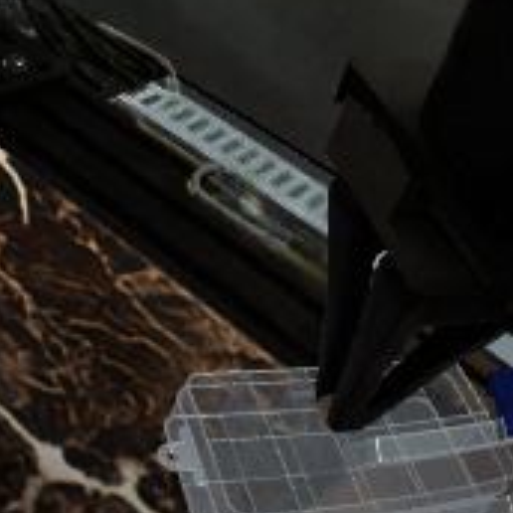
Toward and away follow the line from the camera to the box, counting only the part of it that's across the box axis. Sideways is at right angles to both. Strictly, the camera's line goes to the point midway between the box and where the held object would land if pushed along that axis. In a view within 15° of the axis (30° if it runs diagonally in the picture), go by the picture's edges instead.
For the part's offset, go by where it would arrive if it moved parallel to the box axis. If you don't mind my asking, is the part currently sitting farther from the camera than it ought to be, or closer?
closer
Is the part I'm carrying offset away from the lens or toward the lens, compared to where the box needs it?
It's offset toward the lens.
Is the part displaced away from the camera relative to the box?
No
